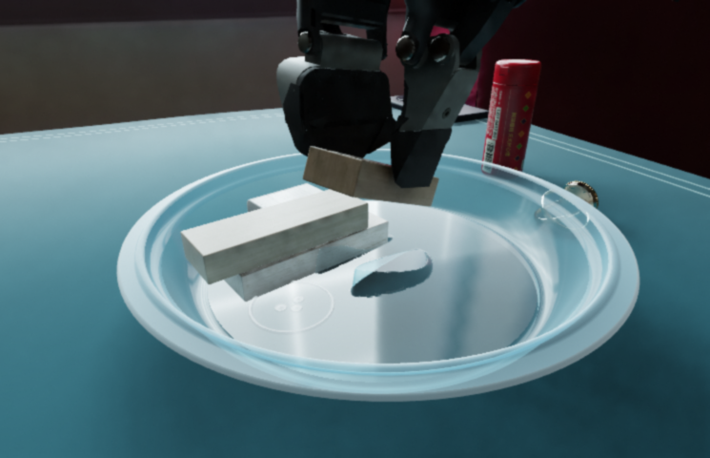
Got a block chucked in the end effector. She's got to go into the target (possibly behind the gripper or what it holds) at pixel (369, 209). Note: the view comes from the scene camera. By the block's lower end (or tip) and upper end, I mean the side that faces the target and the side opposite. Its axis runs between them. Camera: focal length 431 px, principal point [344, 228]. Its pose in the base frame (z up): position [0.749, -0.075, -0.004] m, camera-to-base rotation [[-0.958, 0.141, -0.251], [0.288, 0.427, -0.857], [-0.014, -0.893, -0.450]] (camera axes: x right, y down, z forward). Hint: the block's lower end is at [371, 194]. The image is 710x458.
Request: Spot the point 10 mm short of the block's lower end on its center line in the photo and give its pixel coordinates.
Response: [377, 172]
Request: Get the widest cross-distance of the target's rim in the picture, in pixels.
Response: 466 px
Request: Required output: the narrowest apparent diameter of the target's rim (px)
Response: 212 px
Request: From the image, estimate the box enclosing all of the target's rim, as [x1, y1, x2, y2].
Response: [142, 149, 608, 362]
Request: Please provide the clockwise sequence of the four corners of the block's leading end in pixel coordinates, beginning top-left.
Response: [301, 179], [384, 192], [431, 207], [353, 197]
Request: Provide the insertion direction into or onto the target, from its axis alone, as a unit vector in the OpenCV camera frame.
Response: [0.01, 0.89, 0.45]
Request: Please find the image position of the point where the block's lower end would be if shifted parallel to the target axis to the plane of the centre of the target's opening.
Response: [370, 226]
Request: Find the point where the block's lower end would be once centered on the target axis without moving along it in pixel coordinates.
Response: [370, 179]
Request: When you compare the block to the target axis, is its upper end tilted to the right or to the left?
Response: Right
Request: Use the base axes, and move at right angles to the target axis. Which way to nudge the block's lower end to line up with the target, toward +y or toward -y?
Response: -y
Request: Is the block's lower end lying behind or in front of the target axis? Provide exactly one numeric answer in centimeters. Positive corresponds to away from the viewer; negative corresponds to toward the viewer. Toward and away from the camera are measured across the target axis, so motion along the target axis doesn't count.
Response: -1.87
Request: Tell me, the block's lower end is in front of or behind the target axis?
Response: In front
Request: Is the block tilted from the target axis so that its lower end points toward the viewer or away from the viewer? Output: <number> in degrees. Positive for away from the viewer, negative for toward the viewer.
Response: -17
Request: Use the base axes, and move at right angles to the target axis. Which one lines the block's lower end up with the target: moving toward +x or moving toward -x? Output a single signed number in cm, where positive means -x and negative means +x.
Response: 0.60
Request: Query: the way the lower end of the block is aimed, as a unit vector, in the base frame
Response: [0.33, 0.18, -0.93]
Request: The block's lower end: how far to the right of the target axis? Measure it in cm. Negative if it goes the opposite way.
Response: 0.05
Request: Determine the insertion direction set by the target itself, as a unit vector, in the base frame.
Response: [0.00, 0.00, -1.00]
